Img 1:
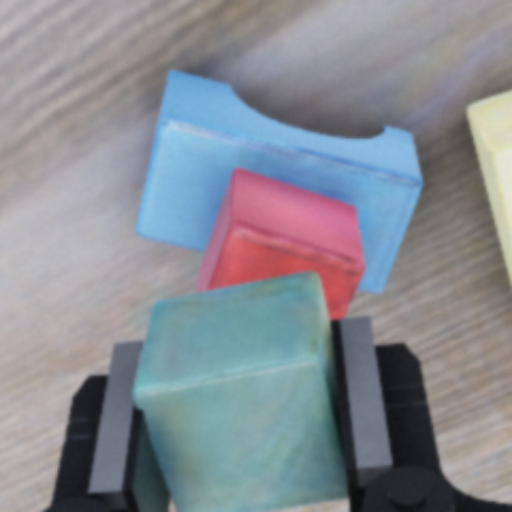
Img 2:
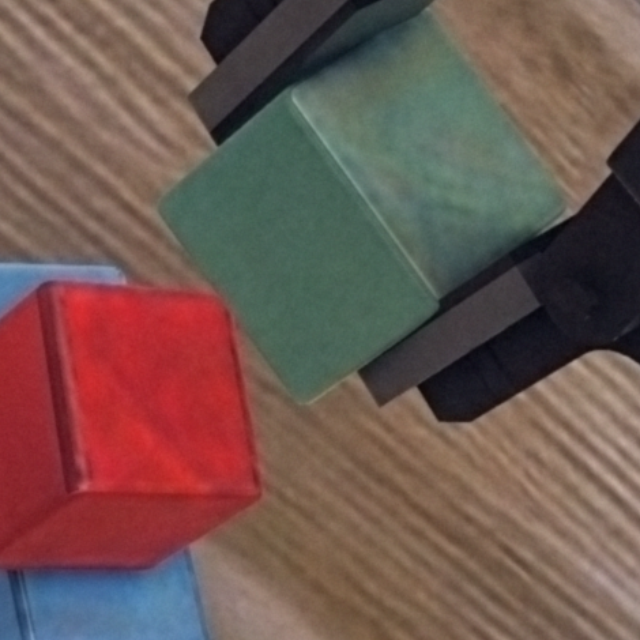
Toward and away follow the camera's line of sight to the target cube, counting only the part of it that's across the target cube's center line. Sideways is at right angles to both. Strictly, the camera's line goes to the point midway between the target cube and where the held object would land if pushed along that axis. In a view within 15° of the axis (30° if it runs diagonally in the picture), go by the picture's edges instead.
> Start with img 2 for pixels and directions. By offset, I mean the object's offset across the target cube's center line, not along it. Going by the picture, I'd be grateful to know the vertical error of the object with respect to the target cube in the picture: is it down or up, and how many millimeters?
Up, 3.4 mm
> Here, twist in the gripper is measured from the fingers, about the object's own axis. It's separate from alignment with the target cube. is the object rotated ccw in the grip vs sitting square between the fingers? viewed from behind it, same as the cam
yes
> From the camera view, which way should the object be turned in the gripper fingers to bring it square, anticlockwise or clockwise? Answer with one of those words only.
clockwise
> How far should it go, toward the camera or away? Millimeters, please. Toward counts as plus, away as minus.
+7.0 mm
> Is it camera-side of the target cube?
No.
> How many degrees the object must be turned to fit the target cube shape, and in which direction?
33° clockwise
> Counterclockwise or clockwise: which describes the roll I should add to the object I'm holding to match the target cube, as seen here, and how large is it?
Clockwise, 33°.
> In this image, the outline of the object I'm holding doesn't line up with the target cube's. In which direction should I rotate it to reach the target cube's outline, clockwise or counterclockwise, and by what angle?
Clockwise, 33°.
